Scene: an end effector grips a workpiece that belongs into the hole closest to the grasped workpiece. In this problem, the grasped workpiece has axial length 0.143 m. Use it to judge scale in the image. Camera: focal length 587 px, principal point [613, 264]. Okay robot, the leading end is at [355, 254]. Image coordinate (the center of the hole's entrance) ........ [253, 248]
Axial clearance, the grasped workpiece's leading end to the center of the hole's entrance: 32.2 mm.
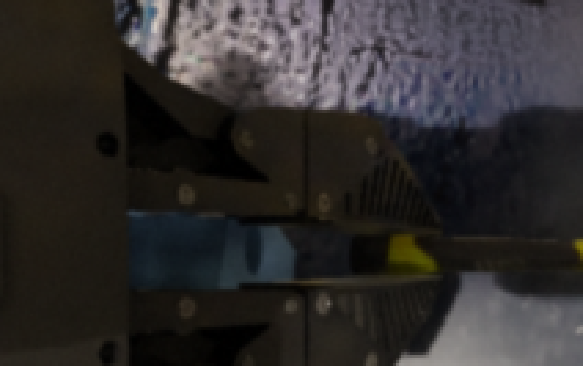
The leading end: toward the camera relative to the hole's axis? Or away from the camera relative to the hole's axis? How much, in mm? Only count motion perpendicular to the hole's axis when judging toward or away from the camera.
Unclear from this view: somewhere between 8.0 mm toward and 4.0 mm away. A closer look or another angle would help.
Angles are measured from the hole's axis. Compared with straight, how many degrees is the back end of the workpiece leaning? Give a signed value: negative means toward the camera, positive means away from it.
-7°
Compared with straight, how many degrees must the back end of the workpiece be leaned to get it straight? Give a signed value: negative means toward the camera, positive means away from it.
+7°
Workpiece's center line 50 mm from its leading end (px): [504, 256]
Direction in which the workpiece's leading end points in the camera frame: [-0.99, -0.01, -0.14]
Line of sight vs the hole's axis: 73 deg
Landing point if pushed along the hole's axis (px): [250, 254]
